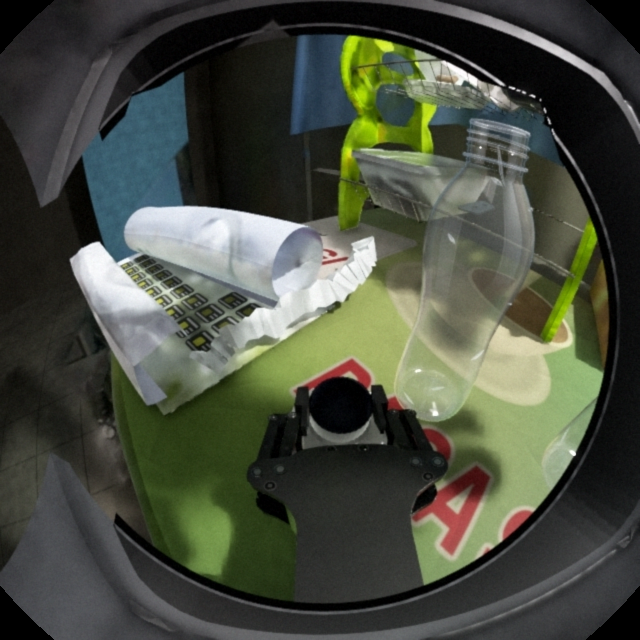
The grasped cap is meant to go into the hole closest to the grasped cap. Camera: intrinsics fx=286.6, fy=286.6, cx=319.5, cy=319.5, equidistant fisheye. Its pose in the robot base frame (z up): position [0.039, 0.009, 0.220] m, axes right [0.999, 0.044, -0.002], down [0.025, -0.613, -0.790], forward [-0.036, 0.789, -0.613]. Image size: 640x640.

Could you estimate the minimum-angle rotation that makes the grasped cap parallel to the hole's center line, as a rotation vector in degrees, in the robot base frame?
[-10, 0, 0]
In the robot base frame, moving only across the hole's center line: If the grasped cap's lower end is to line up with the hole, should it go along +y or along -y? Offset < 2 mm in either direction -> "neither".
neither
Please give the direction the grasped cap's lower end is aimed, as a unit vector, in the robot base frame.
[0.00, 0.17, -0.99]
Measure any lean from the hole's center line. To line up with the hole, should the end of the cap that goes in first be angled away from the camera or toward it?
toward
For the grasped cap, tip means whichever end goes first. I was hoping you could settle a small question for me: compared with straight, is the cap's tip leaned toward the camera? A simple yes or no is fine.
No
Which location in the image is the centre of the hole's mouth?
(339, 419)
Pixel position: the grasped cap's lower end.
(339, 415)
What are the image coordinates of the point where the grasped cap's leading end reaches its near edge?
(336, 442)
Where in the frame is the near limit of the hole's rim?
(336, 447)
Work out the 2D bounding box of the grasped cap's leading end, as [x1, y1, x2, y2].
[310, 390, 368, 443]
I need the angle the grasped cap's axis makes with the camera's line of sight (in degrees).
24
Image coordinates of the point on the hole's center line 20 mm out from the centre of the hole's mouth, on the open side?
(340, 402)
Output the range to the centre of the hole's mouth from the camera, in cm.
20.1 cm
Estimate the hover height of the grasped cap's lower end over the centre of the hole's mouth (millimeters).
5.9
